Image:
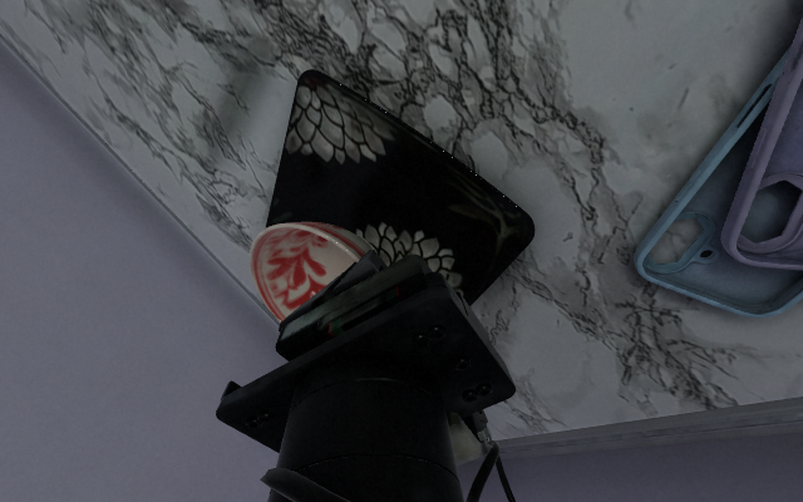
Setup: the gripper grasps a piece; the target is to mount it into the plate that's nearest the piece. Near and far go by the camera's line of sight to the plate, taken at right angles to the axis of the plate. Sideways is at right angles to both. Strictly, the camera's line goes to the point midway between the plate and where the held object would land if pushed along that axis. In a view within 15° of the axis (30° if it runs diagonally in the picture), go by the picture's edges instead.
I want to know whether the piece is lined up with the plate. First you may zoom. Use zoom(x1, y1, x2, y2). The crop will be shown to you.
zoom(200, 22, 680, 502)
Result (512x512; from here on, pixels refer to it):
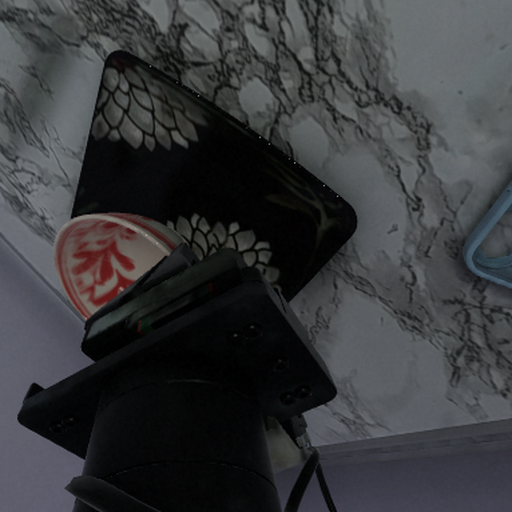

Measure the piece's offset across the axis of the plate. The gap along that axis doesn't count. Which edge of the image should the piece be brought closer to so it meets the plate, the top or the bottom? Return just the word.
top

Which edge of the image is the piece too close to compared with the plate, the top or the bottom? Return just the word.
bottom

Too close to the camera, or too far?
Too far.

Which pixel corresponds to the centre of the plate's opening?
(178, 235)

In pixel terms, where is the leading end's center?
(165, 251)

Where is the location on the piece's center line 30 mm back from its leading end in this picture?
(145, 272)

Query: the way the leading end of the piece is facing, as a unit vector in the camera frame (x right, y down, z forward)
[0.39, -0.50, 0.78]

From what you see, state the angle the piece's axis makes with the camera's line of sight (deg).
45.7°

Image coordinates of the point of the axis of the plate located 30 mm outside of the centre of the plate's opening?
(157, 254)

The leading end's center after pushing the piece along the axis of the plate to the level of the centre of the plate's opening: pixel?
(168, 248)
